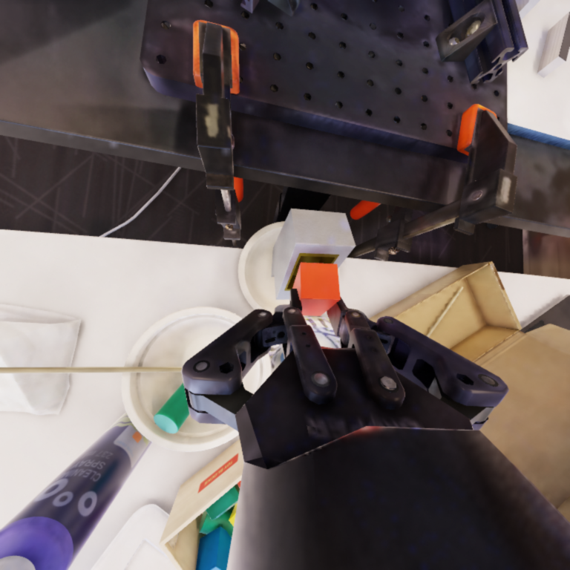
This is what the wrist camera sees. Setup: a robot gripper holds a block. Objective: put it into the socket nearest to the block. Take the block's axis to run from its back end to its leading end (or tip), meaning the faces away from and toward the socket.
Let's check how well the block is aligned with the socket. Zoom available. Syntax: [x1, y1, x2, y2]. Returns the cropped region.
[260, 230, 380, 350]
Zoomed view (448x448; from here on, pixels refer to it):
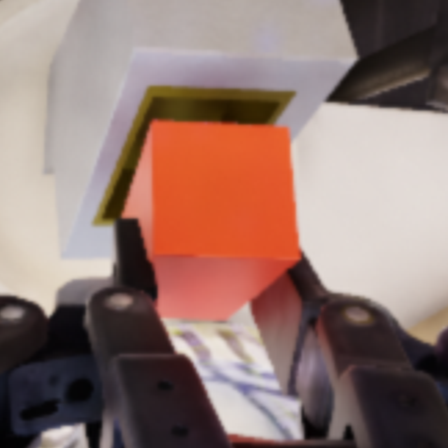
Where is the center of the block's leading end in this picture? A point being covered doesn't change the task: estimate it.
(192, 177)
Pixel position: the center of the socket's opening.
(179, 168)
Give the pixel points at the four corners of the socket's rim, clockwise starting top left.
(152, 96), (282, 101), (199, 220), (100, 219)
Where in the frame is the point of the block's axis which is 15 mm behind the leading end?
(194, 235)
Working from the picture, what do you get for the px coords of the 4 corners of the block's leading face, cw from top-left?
(151, 119), (289, 125), (222, 219), (121, 215)
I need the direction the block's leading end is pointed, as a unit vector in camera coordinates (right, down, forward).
[0.01, -0.94, 0.35]
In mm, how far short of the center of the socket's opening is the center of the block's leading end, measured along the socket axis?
7.8 mm
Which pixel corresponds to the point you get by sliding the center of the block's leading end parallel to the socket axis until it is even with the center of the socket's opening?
(188, 150)
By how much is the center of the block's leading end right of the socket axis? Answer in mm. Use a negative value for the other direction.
2.8
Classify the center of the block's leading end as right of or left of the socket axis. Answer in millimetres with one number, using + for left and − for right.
-2.8
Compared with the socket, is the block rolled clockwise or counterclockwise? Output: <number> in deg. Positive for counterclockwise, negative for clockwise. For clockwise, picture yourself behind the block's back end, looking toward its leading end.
7
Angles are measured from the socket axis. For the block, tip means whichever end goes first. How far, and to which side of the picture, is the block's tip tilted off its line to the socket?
7° to the right
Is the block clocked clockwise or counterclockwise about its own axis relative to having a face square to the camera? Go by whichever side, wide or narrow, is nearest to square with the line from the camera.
Clockwise
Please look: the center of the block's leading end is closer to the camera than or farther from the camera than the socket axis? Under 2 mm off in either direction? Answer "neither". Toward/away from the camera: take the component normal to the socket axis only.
Closer
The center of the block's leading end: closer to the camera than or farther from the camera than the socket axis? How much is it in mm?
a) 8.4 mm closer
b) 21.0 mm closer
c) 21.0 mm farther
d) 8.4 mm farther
a
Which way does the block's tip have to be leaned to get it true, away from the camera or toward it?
Away
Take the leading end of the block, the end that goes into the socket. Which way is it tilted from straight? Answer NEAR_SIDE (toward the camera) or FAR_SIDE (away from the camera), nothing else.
NEAR_SIDE
